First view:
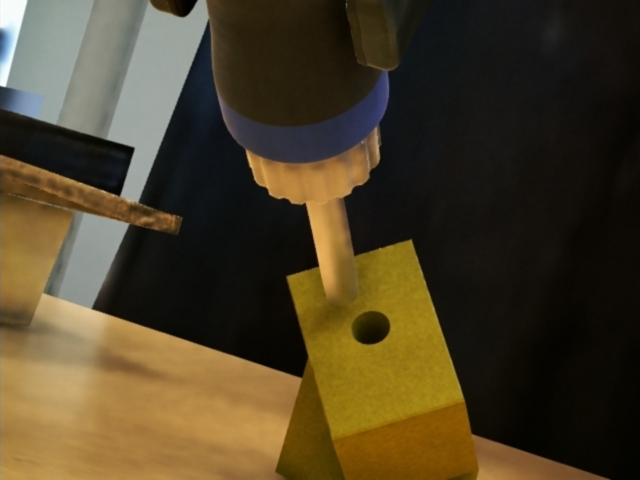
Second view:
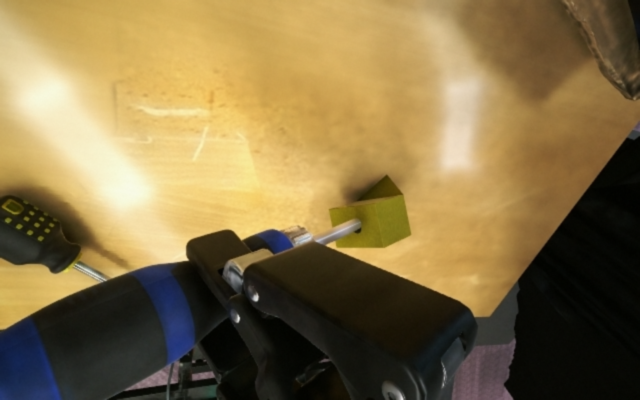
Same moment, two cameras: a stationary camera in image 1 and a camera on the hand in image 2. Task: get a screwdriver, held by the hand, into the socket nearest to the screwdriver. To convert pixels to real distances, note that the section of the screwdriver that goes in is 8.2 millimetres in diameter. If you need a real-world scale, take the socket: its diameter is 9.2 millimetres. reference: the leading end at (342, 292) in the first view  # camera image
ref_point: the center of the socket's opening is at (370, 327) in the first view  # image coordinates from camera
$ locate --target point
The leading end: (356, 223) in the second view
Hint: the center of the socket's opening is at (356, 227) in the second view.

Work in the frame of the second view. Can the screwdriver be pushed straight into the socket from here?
No. Swing the screwdriver's back end 3° up in the image, pivoting on its leading end. Move the screwdriver 2.4 mm down in the image and 7.8 mm away from the camera. Then slide it straight in.
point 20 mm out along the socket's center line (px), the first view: (358, 283)
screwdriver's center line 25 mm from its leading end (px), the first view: (330, 230)
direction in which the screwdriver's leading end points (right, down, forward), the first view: [0.11, 0.57, 0.81]
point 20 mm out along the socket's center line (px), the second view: (337, 234)
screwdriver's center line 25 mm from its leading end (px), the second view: (333, 234)
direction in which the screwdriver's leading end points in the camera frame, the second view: [0.68, -0.22, 0.70]
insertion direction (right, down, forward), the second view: [0.71, -0.17, 0.68]
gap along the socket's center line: 6.8 mm
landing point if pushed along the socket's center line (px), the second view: (362, 221)
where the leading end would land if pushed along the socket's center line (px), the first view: (346, 307)
